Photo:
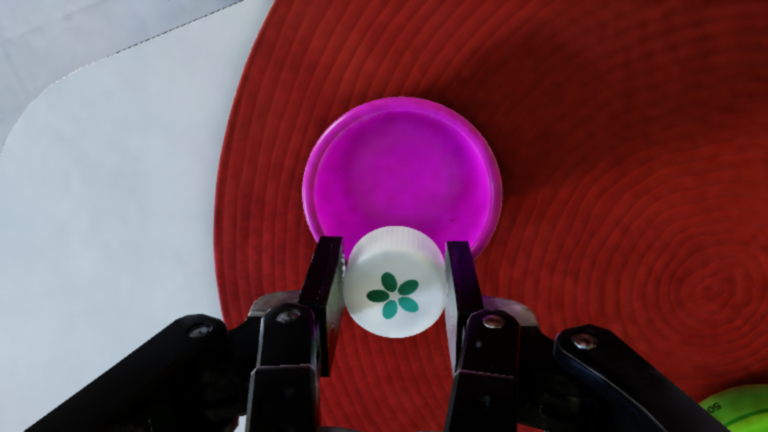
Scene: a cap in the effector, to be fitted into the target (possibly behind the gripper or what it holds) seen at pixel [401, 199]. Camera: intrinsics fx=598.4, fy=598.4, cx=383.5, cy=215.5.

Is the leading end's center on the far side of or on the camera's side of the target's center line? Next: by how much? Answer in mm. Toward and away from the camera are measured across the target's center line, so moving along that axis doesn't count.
far side, 21.6 mm

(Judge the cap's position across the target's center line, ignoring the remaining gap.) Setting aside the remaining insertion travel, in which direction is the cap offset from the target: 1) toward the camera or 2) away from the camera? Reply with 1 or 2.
2

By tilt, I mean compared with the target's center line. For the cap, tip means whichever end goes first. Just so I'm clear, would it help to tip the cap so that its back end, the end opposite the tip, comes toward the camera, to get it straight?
Yes

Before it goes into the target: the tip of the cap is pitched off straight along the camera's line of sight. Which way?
Toward the lens
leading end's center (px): (396, 268)
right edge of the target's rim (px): (492, 204)
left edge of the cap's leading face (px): (347, 266)
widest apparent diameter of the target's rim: 180 px
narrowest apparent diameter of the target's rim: 172 px
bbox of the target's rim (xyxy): [312, 109, 492, 281]
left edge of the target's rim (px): (311, 194)
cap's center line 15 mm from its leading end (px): (394, 294)
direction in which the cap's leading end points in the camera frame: [0.04, -0.40, 0.92]
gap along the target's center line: 1.6 mm
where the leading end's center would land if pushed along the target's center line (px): (396, 266)
